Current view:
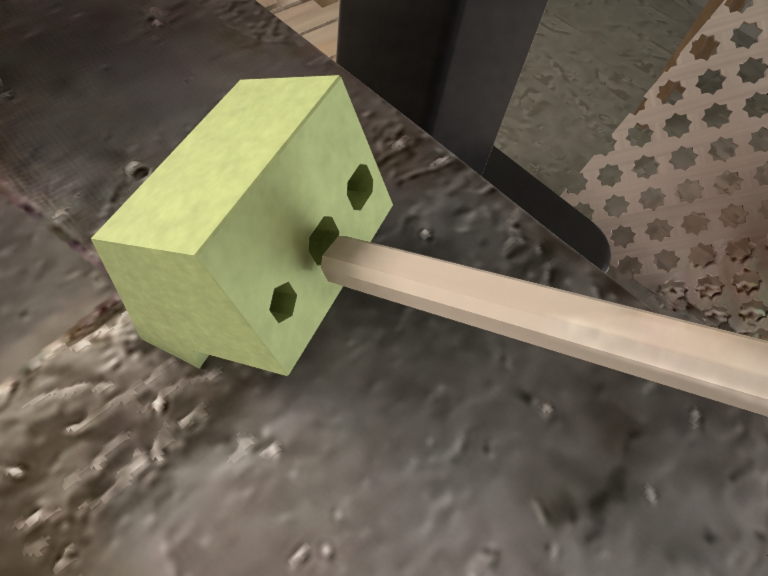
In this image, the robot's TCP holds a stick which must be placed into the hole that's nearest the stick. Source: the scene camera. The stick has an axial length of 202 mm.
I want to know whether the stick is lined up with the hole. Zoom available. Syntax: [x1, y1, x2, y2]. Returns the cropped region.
[250, 140, 470, 360]
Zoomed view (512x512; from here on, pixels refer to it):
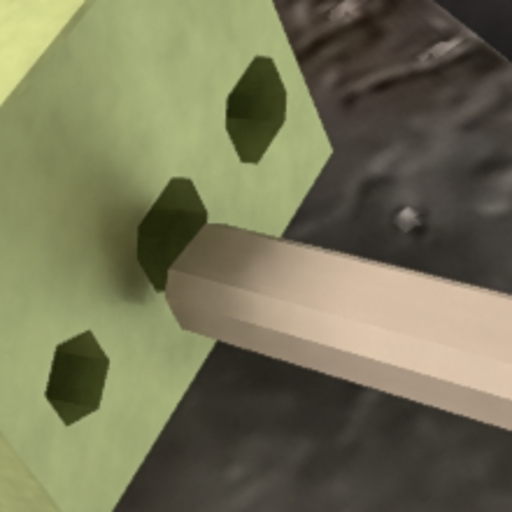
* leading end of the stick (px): [202, 276]
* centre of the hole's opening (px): [173, 235]
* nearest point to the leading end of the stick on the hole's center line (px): [225, 241]
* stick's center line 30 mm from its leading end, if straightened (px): [481, 315]
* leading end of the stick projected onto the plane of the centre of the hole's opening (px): [149, 268]
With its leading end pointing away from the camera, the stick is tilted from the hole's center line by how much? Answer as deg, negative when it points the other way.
3
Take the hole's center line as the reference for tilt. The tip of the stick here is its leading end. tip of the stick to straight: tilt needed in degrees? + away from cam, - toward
-3°
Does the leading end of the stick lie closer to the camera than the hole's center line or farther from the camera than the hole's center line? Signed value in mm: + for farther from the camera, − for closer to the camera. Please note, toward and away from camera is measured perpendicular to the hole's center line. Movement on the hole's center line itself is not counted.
-3
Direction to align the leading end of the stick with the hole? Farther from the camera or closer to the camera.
farther
